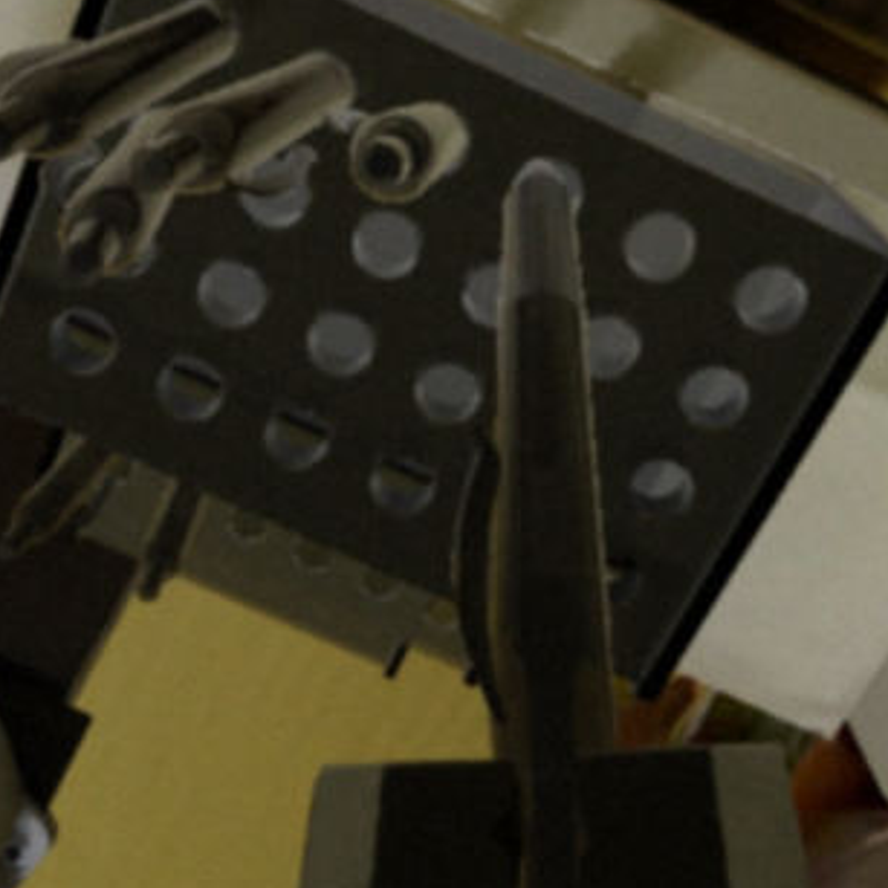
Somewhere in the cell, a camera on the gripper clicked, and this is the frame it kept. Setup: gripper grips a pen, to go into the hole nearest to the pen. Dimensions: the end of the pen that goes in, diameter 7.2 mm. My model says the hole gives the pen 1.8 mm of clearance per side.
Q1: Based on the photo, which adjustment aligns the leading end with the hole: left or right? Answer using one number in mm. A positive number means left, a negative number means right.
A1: -2
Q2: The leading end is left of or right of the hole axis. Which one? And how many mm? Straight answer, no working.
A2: Left, 2 mm
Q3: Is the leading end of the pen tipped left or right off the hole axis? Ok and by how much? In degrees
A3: Right, 0.3°
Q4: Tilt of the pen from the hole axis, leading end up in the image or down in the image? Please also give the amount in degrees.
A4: Up, 10.8°
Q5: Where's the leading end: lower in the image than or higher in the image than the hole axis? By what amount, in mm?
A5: Higher, 6 mm
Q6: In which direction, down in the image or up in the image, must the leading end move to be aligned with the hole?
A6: Down
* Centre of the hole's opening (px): (546, 195)
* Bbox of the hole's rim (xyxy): [513, 162, 580, 228]
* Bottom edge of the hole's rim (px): (545, 228)
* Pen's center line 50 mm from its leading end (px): (541, 312)
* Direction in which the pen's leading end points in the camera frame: [0.07, -0.49, 0.87]
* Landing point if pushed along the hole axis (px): (536, 159)
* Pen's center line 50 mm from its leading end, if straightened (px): (546, 240)
